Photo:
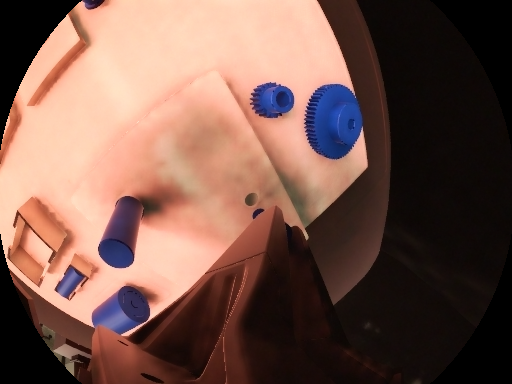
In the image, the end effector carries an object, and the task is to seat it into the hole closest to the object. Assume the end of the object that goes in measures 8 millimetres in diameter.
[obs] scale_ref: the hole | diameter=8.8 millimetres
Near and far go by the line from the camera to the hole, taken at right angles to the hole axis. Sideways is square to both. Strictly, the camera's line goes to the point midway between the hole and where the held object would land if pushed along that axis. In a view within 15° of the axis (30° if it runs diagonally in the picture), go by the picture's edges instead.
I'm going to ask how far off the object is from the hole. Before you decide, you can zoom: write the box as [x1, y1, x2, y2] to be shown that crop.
[200, 150, 300, 250]
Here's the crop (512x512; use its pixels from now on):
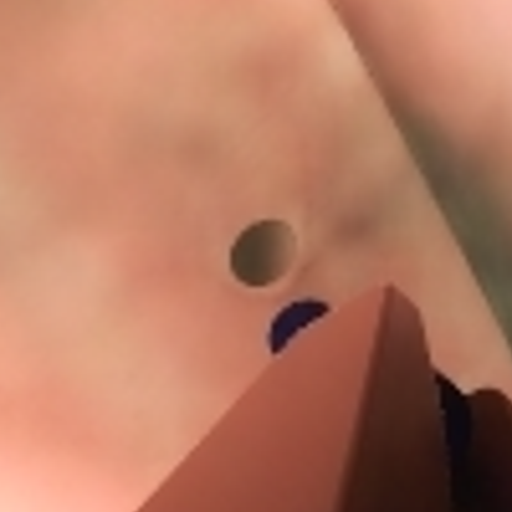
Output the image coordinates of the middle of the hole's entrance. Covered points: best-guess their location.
[265, 253]
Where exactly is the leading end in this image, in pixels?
[303, 332]
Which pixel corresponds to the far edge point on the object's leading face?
[325, 356]
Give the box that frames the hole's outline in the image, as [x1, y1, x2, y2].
[231, 220, 298, 286]
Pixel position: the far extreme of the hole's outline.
[284, 275]
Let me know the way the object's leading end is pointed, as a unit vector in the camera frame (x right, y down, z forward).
[-0.29, -0.21, 0.93]
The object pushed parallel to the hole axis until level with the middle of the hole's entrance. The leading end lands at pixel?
[251, 273]
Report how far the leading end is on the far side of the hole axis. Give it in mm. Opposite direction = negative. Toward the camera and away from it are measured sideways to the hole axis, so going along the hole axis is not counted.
1
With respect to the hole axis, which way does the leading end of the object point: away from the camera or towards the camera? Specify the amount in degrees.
Unclear from this view: probably between 2 deg away and 33 deg away. I'd look again from closer, or from another side.
